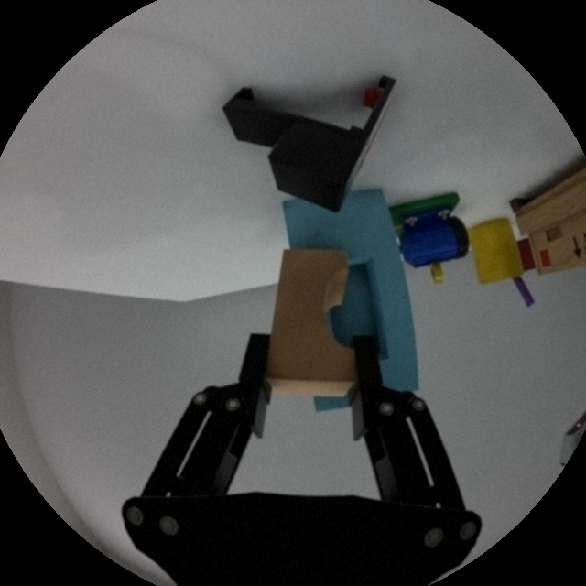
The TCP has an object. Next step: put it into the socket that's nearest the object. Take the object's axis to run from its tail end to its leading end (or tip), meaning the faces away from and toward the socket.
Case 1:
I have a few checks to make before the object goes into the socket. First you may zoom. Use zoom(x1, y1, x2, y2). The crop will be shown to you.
zoom(200, 220, 430, 450)
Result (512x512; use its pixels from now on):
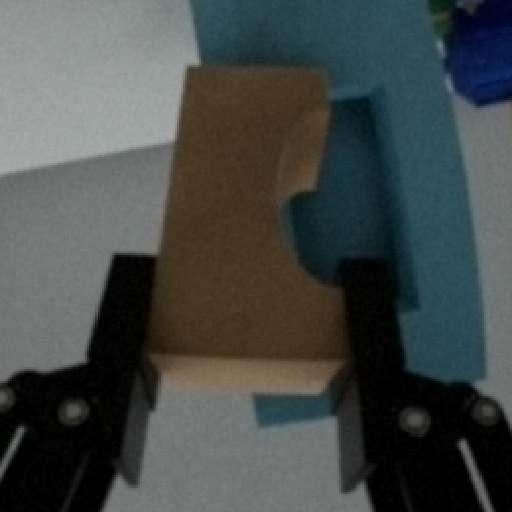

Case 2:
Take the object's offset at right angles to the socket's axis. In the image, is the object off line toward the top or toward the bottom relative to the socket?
Toward the bottom

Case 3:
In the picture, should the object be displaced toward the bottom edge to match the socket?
No

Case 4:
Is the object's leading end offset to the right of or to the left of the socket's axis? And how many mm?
24.8 mm left

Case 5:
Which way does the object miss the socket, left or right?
left

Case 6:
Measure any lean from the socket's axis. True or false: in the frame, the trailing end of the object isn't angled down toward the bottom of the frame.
True

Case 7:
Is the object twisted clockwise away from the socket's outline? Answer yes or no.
Yes

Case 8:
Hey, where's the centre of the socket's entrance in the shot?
(348, 206)

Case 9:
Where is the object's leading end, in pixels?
(249, 257)

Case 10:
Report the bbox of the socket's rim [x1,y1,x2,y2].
[270, 81, 419, 332]

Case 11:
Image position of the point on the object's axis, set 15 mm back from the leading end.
(251, 224)

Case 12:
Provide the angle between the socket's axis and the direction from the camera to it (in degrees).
11

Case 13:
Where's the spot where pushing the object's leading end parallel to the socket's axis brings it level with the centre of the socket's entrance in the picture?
(250, 250)
